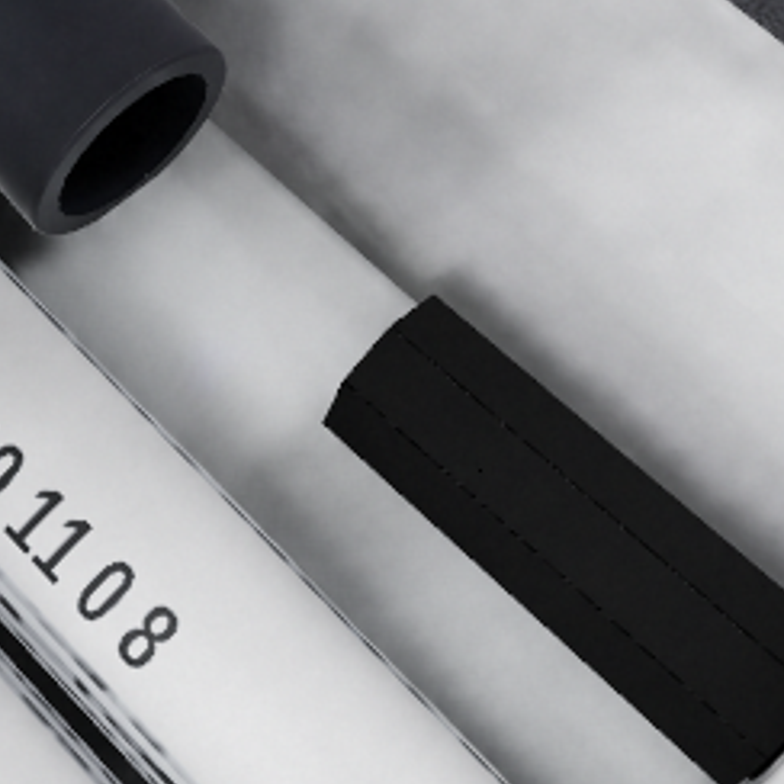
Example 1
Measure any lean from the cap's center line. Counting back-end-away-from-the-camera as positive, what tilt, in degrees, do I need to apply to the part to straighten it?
6 degrees

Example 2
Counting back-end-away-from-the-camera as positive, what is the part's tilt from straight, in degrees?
-6 degrees

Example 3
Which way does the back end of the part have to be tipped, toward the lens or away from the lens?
Away from the lens

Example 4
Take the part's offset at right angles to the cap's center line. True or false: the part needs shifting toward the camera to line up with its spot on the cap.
True

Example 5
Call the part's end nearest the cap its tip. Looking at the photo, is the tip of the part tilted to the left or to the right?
To the left.

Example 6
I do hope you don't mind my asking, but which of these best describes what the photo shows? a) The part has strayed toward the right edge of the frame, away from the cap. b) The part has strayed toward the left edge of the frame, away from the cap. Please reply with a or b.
a

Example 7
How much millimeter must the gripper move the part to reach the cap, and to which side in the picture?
3 mm to the left

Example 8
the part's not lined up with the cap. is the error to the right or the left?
to the right
